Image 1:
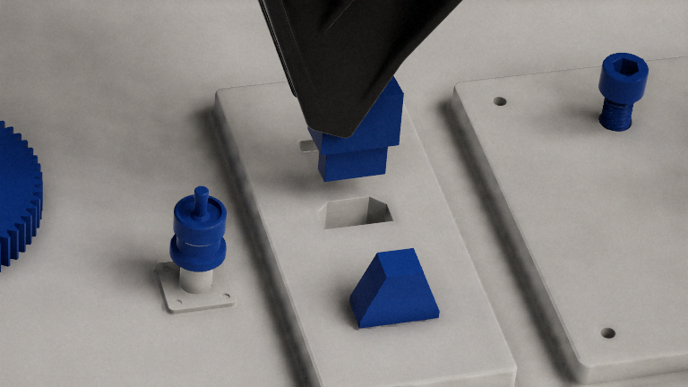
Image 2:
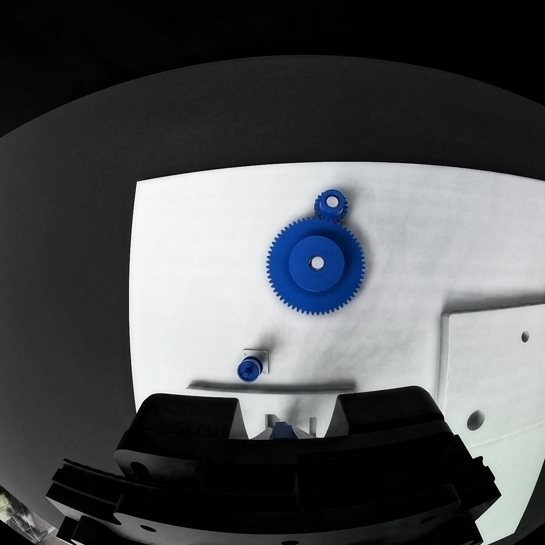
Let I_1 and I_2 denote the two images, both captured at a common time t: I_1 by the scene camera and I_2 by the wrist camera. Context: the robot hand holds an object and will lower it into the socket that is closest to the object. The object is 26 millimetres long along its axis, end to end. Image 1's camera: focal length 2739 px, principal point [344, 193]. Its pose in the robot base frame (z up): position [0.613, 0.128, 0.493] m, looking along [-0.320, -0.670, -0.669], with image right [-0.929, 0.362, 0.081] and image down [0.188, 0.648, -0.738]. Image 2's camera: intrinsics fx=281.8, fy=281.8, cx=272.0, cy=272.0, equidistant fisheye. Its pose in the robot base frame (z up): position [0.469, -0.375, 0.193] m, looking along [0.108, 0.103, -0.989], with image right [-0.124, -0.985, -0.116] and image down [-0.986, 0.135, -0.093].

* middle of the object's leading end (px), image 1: [350, 169]
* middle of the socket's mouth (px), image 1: [353, 211]
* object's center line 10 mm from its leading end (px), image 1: [353, 137]
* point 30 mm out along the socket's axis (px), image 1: [363, 124]
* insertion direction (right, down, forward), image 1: [-0.08, 0.74, 0.67]
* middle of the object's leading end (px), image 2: [282, 432]
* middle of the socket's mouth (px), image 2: [272, 426]
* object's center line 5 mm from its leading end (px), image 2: [282, 436]
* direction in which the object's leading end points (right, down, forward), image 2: [0.01, 0.08, 1.00]
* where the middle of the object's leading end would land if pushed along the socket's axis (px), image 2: [283, 427]
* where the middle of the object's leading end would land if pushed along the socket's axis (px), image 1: [347, 193]

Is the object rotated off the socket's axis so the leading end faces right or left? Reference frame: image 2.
left

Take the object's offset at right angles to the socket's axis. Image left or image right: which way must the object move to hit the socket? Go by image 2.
Image left

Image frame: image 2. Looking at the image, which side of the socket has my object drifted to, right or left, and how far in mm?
Right, 7.1 mm

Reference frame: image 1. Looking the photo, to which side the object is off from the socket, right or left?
Left
